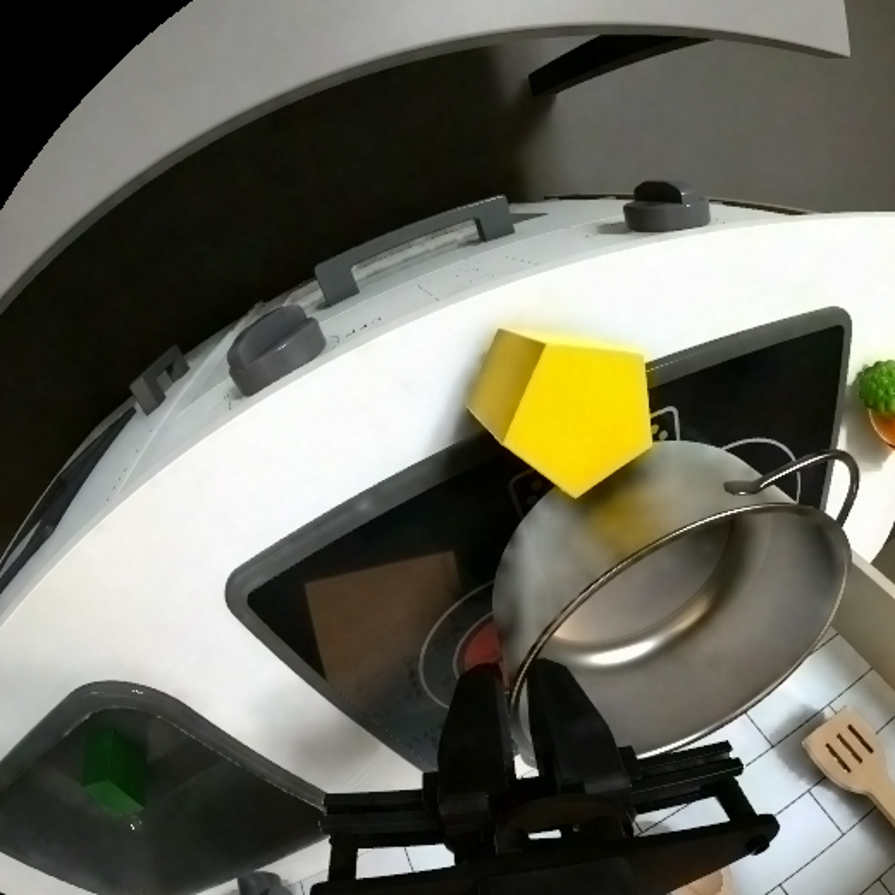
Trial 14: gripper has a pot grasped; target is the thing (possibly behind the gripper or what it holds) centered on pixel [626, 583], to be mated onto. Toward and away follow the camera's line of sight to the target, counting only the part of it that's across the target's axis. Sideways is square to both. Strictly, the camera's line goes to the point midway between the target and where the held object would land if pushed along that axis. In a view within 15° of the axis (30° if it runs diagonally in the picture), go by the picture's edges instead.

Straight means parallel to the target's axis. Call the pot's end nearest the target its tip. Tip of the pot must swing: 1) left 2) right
1
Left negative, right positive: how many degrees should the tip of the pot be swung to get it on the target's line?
-6.1°
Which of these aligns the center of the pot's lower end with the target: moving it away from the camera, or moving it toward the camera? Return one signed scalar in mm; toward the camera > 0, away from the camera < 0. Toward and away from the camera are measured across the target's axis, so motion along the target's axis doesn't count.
-33
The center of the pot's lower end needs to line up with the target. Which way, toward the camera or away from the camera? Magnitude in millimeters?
Away, 33 mm
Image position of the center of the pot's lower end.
[631, 561]
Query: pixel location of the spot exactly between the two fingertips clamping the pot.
[514, 689]
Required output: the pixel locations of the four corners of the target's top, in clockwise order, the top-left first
[239, 598], [845, 322], [806, 574], [453, 782]
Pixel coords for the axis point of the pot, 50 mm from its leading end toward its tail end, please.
[696, 662]
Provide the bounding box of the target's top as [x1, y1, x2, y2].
[239, 322, 845, 782]
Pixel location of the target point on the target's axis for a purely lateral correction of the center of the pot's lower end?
[648, 609]
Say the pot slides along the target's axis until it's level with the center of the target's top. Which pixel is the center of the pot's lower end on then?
[607, 534]
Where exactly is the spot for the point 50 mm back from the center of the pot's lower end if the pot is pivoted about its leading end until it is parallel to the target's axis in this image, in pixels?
[711, 655]
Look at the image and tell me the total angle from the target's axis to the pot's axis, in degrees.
6.8 degrees
